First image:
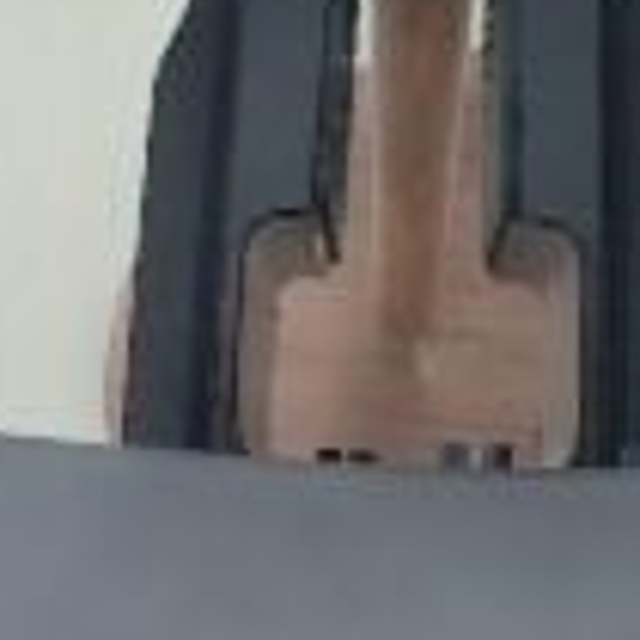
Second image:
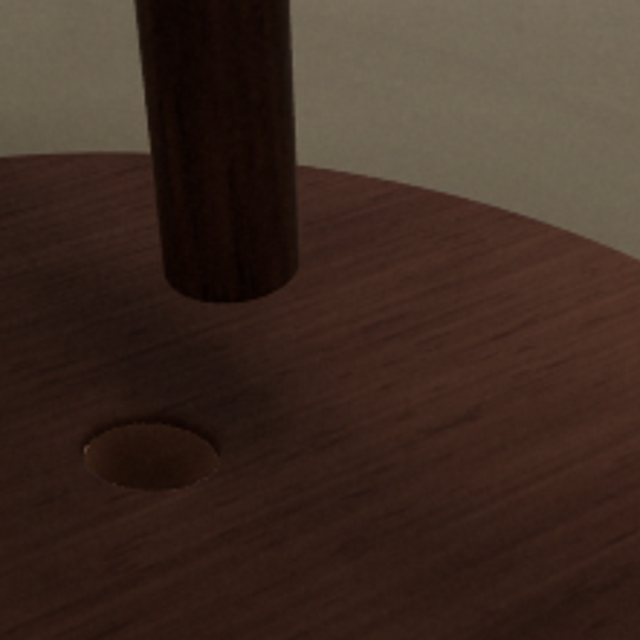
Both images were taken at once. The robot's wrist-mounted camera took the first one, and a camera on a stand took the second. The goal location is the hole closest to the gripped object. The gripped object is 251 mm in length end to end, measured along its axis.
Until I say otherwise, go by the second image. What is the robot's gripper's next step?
Swing the gripped object's tail end 8° to the right and 4° away from the viewer, pivoting on its bottom. Shift the gripped object 6.4 mm to the left and 2.6 mm toward the viewer. Then slide it straight in.

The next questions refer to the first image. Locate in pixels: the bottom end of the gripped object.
(406, 313)

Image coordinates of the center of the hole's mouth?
(448, 356)

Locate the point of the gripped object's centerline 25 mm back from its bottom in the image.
(408, 272)

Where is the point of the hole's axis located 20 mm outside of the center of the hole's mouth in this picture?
(436, 323)

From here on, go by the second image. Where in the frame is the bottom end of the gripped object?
(232, 270)

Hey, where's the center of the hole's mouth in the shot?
(150, 449)

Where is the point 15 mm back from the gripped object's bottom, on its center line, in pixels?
(219, 106)

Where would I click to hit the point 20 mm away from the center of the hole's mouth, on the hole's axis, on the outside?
(159, 249)

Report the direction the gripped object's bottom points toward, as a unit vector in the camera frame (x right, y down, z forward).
[0.12, 0.73, 0.67]

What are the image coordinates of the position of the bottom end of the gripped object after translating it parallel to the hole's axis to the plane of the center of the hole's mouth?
(219, 438)

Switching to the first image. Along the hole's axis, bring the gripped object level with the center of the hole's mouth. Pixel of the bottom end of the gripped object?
(418, 342)
